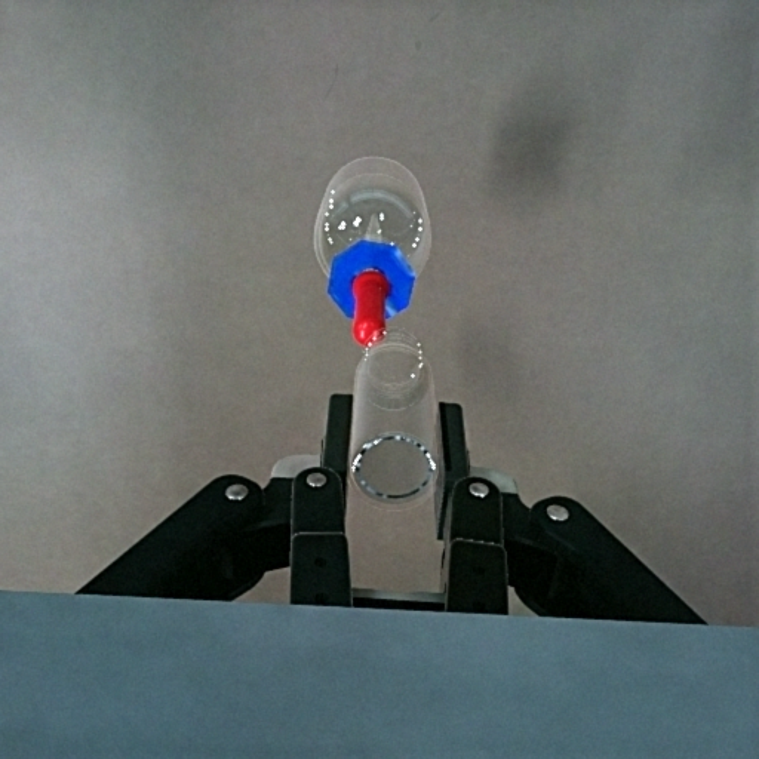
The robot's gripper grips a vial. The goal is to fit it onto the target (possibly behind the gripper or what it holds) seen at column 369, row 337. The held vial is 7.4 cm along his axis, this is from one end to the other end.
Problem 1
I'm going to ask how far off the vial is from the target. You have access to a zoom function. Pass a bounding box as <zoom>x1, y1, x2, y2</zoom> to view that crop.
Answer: <zoom>270, 300, 420, 450</zoom>
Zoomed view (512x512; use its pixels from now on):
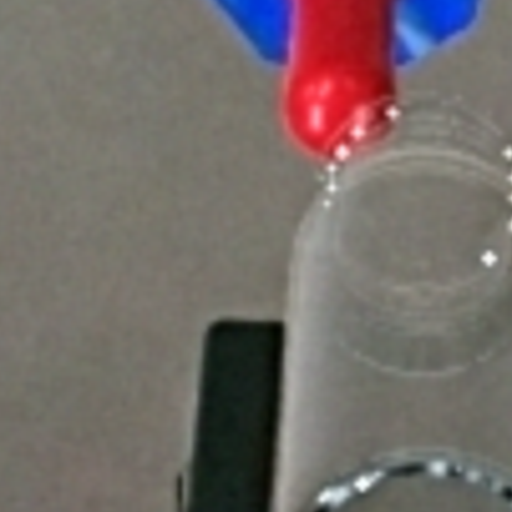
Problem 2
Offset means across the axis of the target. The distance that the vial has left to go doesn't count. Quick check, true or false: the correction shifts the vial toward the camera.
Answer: True
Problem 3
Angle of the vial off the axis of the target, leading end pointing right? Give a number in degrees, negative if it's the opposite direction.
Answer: 0
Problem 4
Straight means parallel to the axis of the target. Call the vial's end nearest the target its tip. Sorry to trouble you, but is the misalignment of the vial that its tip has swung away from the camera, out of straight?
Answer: Yes
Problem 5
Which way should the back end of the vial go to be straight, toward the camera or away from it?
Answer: Away from the camera, by 4°.
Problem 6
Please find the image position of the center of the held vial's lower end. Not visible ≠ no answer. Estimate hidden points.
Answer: [423, 186]
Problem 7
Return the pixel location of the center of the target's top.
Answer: [339, 127]
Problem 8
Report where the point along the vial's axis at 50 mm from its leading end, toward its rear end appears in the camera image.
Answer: [424, 436]
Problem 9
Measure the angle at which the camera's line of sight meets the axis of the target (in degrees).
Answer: 30°
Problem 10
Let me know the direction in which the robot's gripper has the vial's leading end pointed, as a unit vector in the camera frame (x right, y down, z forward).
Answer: [0.02, -0.48, 0.88]
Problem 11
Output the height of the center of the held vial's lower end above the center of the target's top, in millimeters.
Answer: 6 mm
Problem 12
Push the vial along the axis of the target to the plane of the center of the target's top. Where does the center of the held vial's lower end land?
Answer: [422, 157]
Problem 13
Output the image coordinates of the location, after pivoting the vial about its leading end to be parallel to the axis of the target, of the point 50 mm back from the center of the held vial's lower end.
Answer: [427, 471]
